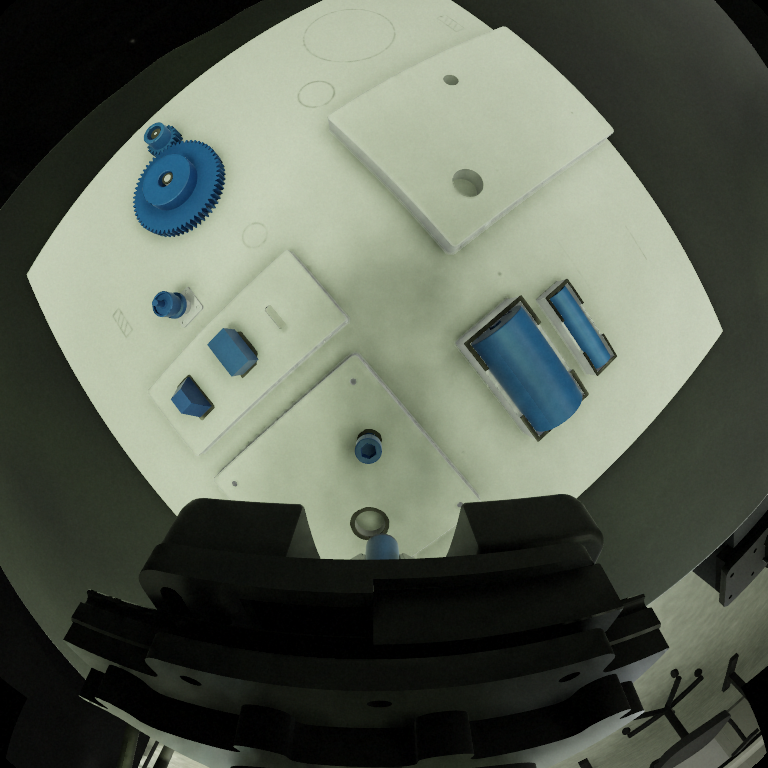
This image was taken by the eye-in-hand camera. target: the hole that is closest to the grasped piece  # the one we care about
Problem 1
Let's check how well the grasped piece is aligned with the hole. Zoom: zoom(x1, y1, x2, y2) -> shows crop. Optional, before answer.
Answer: zoom(340, 480, 440, 580)
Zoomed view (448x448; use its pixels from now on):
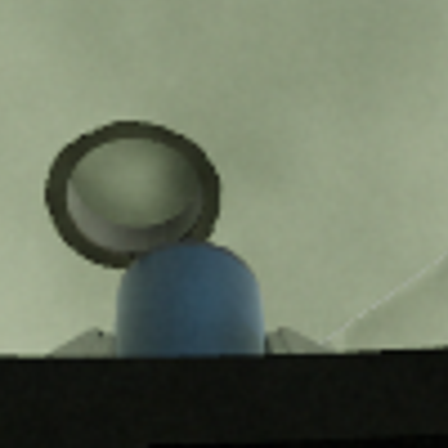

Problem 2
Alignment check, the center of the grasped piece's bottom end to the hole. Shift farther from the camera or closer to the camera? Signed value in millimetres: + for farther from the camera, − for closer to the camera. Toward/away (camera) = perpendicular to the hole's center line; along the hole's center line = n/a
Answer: -0.2

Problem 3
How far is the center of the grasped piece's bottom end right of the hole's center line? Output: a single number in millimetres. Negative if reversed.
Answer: +6.6

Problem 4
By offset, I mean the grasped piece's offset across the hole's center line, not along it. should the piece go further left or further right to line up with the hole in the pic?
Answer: further left

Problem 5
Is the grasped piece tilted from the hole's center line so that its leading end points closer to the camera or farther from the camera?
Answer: Farther

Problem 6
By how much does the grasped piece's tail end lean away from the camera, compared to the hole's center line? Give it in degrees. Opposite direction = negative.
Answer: -5

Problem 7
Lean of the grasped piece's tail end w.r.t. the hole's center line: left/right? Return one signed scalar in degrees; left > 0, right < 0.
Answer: 0

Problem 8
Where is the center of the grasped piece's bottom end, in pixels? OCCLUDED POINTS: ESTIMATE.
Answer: (188, 302)

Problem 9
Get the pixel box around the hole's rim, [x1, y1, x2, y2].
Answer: [66, 138, 203, 256]

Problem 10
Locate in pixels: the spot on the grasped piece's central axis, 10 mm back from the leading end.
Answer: (189, 342)

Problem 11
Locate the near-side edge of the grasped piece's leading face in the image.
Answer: (190, 237)

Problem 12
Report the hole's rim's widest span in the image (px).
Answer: 137 px

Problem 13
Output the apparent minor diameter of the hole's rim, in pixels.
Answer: 117 px

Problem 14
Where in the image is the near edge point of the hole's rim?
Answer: (135, 138)

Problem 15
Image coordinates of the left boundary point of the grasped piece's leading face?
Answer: (115, 300)

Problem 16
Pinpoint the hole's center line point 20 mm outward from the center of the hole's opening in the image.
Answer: (130, 279)

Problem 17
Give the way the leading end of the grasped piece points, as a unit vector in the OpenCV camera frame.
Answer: [-0.01, -0.02, 1.00]

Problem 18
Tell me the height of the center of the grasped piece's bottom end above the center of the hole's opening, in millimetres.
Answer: 24.3 mm

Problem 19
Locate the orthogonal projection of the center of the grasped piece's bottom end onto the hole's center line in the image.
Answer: (129, 299)

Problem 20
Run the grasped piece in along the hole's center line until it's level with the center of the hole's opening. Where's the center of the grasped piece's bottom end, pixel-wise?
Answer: (187, 201)

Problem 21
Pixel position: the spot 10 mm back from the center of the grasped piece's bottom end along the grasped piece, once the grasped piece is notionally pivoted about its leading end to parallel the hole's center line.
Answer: (189, 350)
